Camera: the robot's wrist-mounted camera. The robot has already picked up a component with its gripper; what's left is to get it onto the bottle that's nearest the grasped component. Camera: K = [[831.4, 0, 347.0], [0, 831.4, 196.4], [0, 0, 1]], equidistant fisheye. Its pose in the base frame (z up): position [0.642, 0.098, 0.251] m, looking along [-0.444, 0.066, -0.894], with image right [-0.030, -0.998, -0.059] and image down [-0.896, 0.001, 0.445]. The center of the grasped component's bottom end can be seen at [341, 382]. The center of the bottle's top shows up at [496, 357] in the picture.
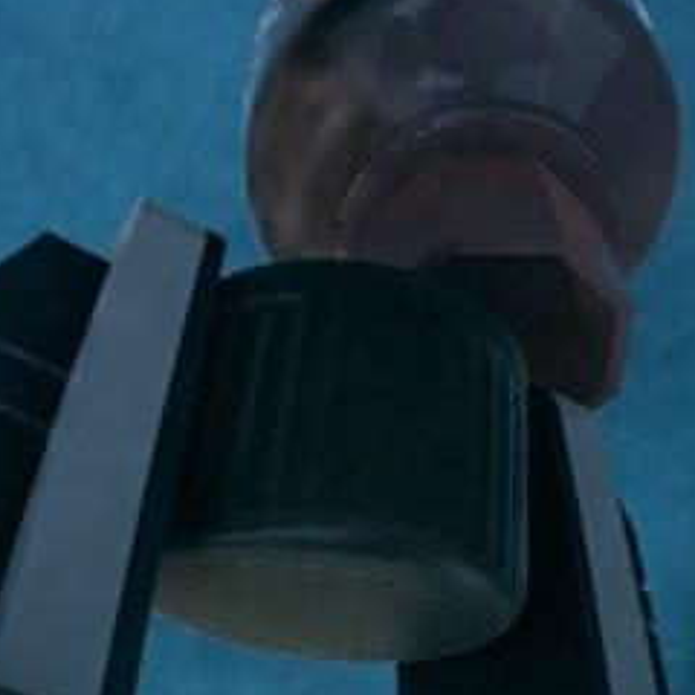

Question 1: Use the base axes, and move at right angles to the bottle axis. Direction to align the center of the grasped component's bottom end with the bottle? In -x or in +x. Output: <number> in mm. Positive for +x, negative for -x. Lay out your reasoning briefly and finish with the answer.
Move right ≈ 13.1 mm, along [0.04, -1.00, 0.00]
Move away from the camera ≈ 1.7 mm, along [-1.00, -0.04, 0.00]
x: 13.1 × 0.04 + 1.7 × -1.0 = -1.2 mm
=> -1.2
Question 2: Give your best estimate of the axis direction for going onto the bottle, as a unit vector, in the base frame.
[0.00, 0.00, -1.00]
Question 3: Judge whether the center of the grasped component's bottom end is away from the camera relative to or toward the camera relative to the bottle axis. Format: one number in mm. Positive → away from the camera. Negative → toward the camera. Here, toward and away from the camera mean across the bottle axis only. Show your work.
Leading end at [341, 382], bottle at [496, 357]
Gap along the axis ≈ 5.0 mm
Pushed straight on, it lands at [345, 346]
Its miss has a component of 16.0 px toward the camera
Scale that way ≈ 9.18 px/mm
Offset = 16.0 / 9.18 = 1.7 mm
=> -1.7
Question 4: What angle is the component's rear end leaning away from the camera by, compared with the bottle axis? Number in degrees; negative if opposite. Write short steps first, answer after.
Leading end at [341, 382]
10 mm back along its center line: [328, 493]
If it were straight, that would be at [332, 469]
The difference has a component of 28.4 px away from the camera
At about 9.39 px/mm, that's 28.4 / 9.39 = 3.0 mm
Its rear end leans asin(3.0 / 10) = 17° that way, so its leading end points toward the camera
=> 17
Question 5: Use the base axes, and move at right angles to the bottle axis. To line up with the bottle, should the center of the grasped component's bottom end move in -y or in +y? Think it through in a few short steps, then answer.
Move right ≈ 13.1 mm, along [0.04, -1.00, 0.00]
Move away from the camera ≈ 1.7 mm, along [-1.00, -0.04, 0.00]
y: 13.1 × -1.0 + 1.7 × -0.04 = -13.2 mm
=> -y
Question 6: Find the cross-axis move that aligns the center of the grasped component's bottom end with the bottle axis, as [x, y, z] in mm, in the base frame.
[-1.2, -13.1, 0.0]
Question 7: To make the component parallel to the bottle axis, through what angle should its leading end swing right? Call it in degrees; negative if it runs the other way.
-4
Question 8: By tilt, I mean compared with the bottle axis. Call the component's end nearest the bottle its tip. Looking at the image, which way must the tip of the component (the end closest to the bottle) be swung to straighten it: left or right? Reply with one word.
left
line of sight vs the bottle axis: 38 degrees
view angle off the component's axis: 57 degrees
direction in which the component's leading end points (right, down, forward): [0.10, -0.70, 0.71]
